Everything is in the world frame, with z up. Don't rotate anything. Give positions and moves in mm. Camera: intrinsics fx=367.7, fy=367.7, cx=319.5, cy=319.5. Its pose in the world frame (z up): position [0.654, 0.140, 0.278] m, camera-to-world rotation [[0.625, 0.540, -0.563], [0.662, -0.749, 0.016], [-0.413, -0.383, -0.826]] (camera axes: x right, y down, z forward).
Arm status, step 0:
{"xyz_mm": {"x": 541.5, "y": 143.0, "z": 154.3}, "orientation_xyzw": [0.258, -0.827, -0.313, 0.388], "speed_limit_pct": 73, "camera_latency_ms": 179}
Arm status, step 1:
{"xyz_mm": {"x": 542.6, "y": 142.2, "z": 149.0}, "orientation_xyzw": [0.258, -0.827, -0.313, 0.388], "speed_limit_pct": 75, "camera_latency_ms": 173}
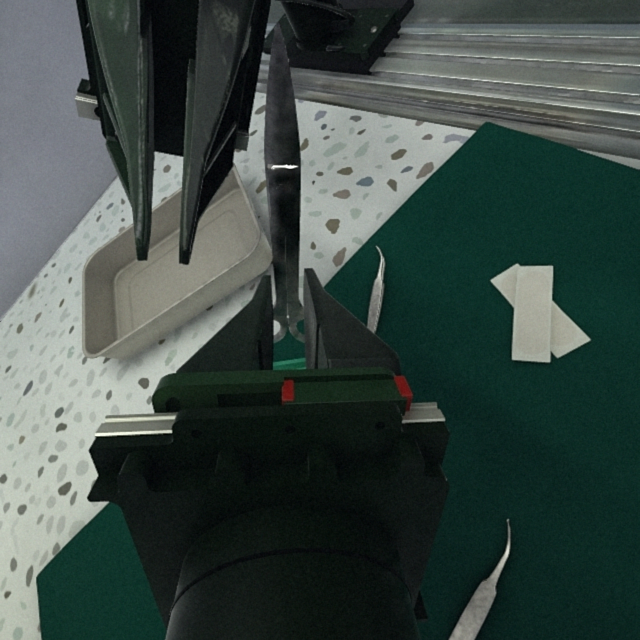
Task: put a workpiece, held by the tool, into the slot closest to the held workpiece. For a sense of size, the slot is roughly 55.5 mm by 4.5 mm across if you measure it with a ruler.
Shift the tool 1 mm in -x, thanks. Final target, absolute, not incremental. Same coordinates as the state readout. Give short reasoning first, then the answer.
Now at {"x": 542.6, "y": 142.2, "z": 149.0}
Move by {"x": -1.0, "y": 0.0, "z": 0.0}
x: 542.6 - 1.0 = 541.6
y: 142.2 + 0.0 = 142.2
z: 149.0 + 0.0 = 149.0
Answer: {"x": 541.6, "y": 142.2, "z": 149.0}
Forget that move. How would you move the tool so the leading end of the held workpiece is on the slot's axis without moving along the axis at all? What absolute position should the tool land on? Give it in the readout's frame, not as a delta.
{"x": 539.9, "y": 139.5, "z": 150.8}
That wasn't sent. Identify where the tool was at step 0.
{"x": 541.5, "y": 143.0, "z": 154.3}
